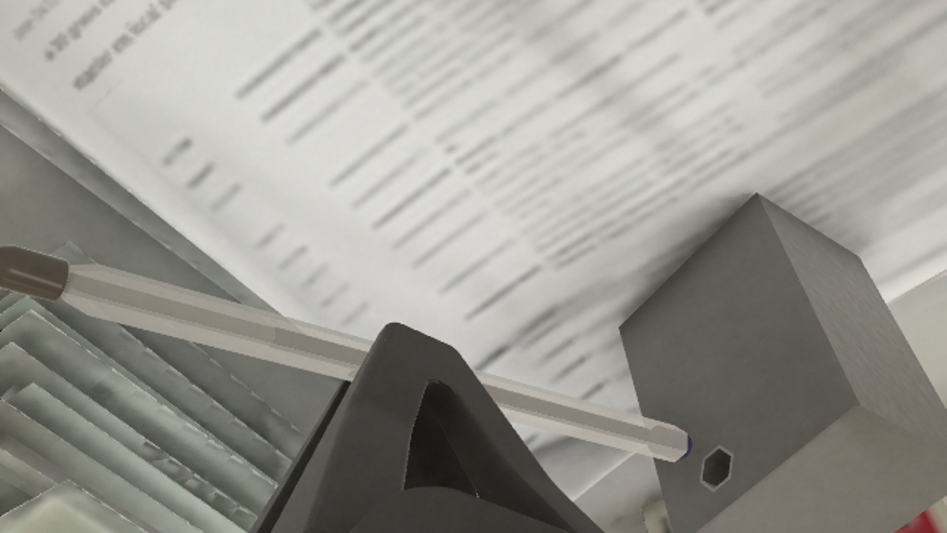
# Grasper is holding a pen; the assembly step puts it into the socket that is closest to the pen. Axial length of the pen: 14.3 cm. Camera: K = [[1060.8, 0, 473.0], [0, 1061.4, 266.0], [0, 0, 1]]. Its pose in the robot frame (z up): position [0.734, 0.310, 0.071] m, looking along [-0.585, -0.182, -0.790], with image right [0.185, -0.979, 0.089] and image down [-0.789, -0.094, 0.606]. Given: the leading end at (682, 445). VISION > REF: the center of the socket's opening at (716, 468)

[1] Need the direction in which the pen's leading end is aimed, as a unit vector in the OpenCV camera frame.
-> [0.78, 0.27, 0.57]

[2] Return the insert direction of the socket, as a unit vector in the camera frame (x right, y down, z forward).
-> [0.81, 0.41, 0.41]

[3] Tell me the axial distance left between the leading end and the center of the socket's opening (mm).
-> 9 mm

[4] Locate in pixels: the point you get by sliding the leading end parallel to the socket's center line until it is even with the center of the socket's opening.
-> (713, 460)

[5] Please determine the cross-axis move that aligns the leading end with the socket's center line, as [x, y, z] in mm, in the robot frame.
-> [0.1, 0.0, 2.2]

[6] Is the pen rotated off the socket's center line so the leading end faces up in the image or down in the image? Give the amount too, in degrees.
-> Up, 7°

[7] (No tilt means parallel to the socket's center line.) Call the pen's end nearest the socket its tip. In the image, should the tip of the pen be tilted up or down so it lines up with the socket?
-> down

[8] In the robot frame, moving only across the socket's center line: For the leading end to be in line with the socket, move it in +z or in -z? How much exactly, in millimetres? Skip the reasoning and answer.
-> +z, 2 mm

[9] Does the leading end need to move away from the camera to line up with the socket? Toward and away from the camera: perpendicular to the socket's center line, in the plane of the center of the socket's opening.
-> No

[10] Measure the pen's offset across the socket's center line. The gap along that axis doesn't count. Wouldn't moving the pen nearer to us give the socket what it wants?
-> Yes

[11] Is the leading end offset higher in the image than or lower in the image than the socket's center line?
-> Higher

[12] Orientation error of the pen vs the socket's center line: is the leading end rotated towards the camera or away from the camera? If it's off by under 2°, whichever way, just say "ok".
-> Away

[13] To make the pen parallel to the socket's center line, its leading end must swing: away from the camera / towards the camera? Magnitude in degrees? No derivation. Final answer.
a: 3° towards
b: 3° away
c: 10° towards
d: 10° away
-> c

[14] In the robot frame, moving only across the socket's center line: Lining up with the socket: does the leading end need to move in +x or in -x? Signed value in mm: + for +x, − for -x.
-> 0
